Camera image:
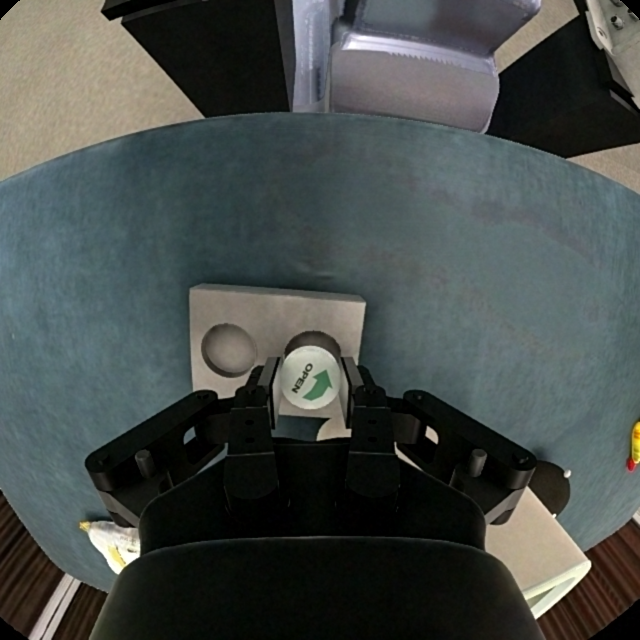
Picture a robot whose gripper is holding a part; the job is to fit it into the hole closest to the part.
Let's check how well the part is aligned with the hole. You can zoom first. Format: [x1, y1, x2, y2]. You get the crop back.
[250, 310, 390, 450]
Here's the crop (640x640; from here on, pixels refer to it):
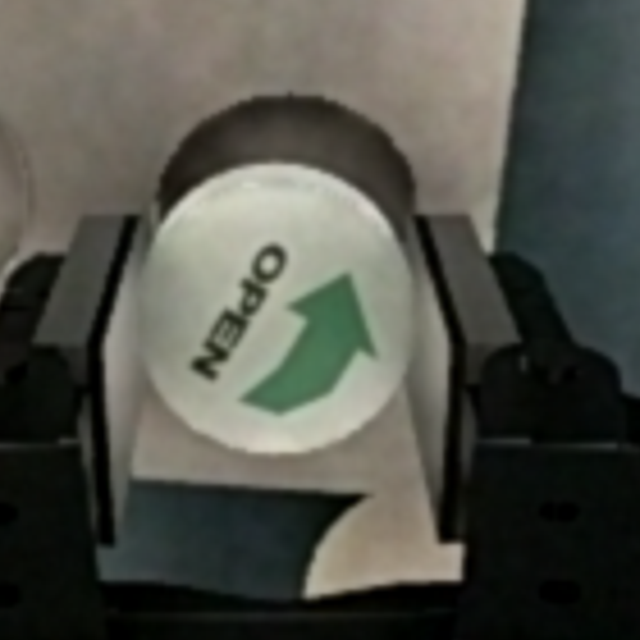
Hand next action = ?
Swing the part's rear end 13 degrees away from the camera, pivoting on its leading end. Move the part 1.7 mm right and 2.6 mm towards the camera. Then slide it straight in.
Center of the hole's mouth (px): (287, 223)
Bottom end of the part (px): (275, 295)
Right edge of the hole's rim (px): (421, 219)
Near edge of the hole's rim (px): (284, 93)
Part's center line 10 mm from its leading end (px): (275, 313)
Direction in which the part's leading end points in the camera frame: [-0.04, -0.03, 1.00]
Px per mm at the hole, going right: 7.6
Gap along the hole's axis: 17.1 mm
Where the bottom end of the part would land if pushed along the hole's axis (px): (274, 242)
